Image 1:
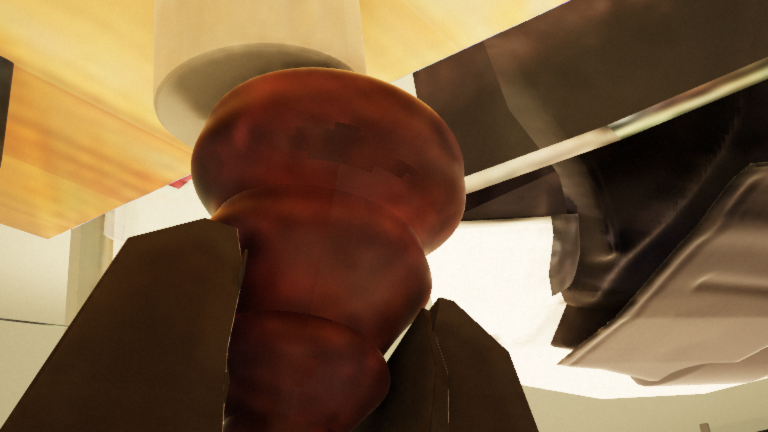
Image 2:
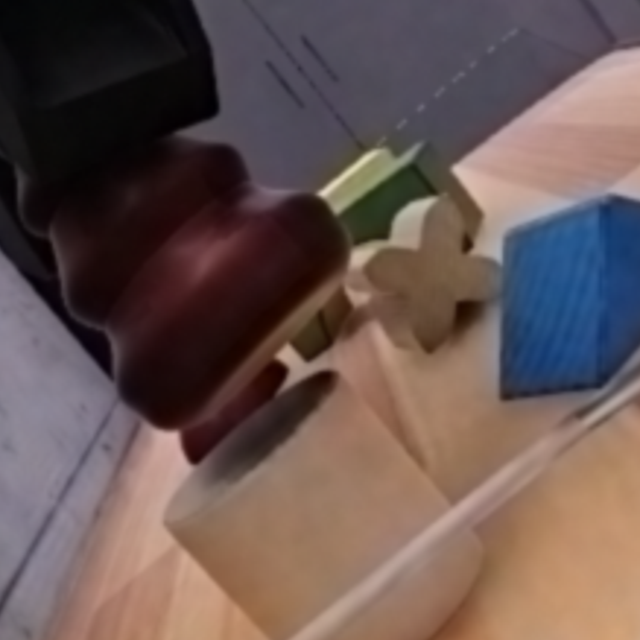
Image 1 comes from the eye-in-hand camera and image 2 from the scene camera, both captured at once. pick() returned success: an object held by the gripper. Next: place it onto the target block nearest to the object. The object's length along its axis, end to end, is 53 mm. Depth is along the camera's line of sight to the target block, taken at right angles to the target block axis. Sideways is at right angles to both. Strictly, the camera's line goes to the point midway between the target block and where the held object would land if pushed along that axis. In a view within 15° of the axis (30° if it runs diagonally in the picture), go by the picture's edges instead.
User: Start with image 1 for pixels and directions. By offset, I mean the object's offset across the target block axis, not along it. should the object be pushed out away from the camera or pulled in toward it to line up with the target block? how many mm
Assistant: pushed out away from the camera, 4.2 mm
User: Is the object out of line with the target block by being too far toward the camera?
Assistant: Yes
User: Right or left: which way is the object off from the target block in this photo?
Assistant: It's off to the right.
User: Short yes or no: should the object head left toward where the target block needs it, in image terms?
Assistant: Yes
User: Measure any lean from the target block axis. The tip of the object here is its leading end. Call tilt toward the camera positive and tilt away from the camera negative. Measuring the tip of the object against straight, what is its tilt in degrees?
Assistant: -6°
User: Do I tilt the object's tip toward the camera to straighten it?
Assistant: Yes.
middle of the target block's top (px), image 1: [263, 111]
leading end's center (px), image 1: [337, 138]
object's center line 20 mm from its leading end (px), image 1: [311, 277]
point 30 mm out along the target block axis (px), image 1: [273, 325]
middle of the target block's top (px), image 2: [246, 442]
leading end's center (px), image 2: [271, 348]
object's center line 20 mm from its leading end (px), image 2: [153, 231]
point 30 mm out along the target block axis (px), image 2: [85, 253]
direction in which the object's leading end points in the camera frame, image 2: [0.71, 0.70, 0.13]
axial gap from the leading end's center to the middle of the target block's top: 7.3 mm
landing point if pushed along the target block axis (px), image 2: [310, 395]
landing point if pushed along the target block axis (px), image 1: [333, 89]
